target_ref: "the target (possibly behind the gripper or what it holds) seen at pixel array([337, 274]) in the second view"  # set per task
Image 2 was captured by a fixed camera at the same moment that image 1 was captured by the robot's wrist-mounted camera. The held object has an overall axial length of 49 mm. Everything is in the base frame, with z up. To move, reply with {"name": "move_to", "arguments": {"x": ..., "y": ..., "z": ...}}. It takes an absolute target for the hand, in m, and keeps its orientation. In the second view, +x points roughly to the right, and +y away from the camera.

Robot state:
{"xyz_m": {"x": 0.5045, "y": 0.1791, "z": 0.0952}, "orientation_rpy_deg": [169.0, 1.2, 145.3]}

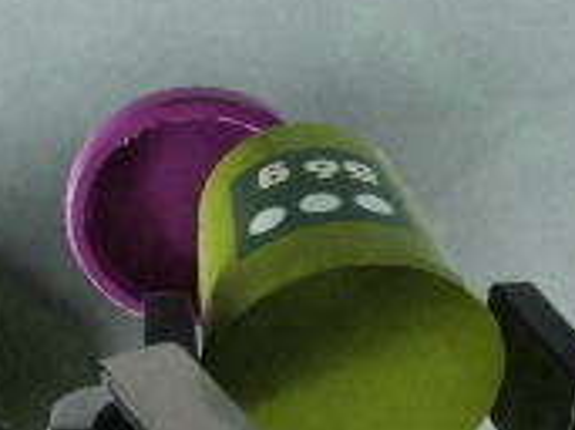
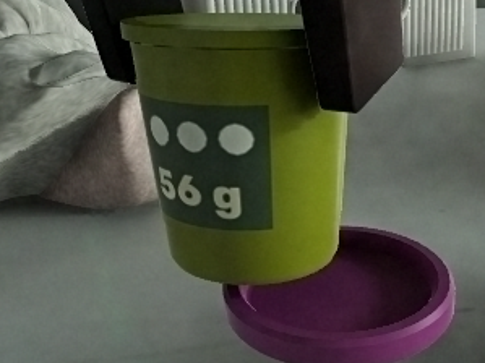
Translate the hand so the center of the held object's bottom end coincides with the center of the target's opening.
{"name": "move_to", "arguments": {"x": 0.5225, "y": 0.1728, "z": 0.0915}}
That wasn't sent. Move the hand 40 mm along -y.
{"name": "move_to", "arguments": {"x": 0.5045, "y": 0.1391, "z": 0.0952}}
